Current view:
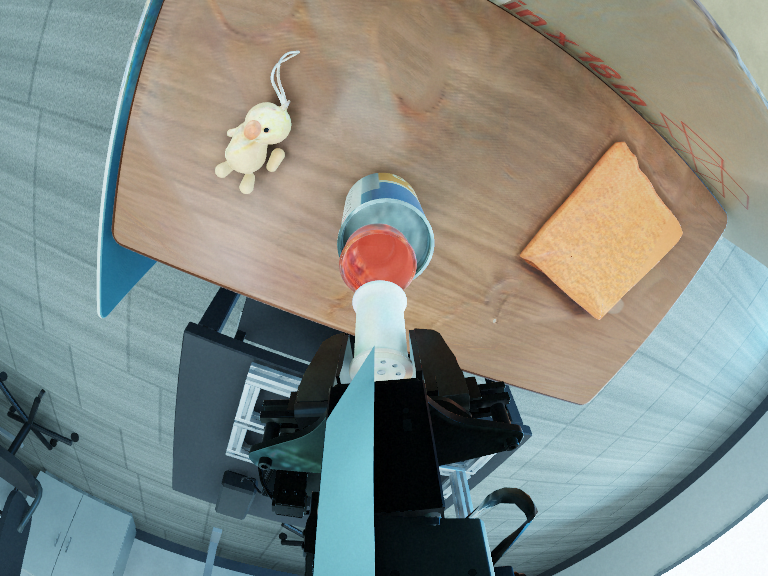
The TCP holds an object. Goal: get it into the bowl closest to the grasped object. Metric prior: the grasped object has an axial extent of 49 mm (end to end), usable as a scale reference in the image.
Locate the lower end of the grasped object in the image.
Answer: (379,301)
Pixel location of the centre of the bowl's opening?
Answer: (378,266)
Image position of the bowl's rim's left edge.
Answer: (342,268)
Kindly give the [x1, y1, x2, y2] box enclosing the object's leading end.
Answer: [352, 280, 406, 320]
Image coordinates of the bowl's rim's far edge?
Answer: (379,296)
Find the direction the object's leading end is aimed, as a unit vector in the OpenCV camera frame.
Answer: [-0.02, -0.63, 0.78]
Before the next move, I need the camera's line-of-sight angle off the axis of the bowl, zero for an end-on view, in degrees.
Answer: 27°
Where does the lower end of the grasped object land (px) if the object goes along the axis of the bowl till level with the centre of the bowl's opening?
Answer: (378,275)
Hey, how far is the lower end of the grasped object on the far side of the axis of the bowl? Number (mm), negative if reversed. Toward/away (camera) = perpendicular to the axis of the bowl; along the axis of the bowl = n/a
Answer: 5.7
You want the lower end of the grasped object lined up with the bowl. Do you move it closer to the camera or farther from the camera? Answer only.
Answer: Closer
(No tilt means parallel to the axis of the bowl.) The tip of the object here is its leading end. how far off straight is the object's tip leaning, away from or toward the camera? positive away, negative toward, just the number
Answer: -8°
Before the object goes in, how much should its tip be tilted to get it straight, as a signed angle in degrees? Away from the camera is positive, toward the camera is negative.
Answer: +8°
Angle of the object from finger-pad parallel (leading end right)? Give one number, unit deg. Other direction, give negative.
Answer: 1
